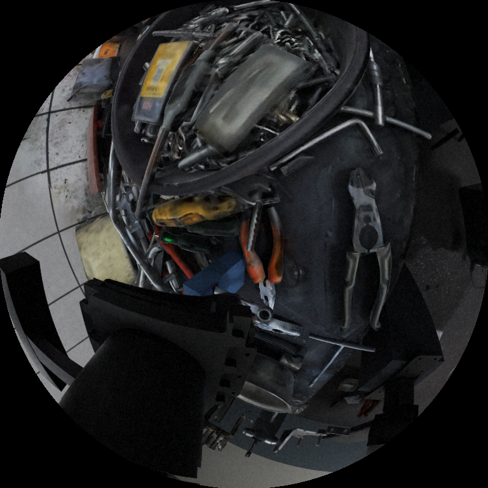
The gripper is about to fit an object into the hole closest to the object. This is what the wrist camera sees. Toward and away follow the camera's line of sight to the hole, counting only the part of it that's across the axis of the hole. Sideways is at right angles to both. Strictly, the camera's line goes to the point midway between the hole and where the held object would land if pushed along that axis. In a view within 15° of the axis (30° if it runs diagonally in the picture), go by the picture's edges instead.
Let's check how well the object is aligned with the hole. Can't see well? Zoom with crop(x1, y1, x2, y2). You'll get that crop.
crop(160, 220, 260, 320)
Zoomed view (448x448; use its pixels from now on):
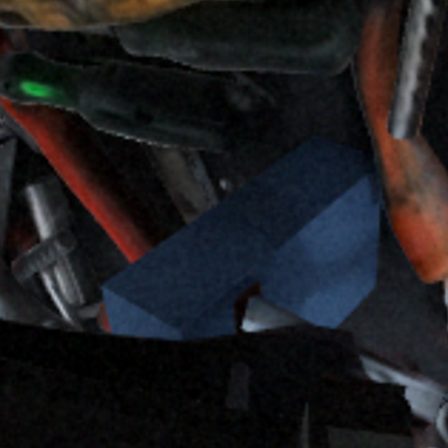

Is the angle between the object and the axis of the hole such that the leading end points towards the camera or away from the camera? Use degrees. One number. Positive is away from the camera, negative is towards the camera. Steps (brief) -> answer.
If it were straight, the object would be seen about 62° from end-on
It's seen about 67° from end-on
Its rear end leans 67 - 62 = 5° away from the camera, so its leading end points towards the camera
=> -5

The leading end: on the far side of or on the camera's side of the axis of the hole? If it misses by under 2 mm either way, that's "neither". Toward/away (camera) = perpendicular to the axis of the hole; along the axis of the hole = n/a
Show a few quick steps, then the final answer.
Leading end at (249, 311), hole at (248, 315)
Gap along the axis ≈ 2.1 mm
Pushed straight in, it lands at (242, 307)
Its miss has a component of 9.0 px towards the camera
Scale that way ≈ 1.97 px/mm
Offset = 9.0 / 1.97 = 4.6 mm
=> camera's side
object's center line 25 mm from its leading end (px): (339, 357)
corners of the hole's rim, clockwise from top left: (235, 302), (259, 282), (261, 326), (238, 347)
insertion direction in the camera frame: [-0.86, -0.27, 0.42]
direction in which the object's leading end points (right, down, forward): [-0.88, -0.33, 0.35]
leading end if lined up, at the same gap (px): (255, 318)
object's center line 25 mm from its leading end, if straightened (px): (337, 354)
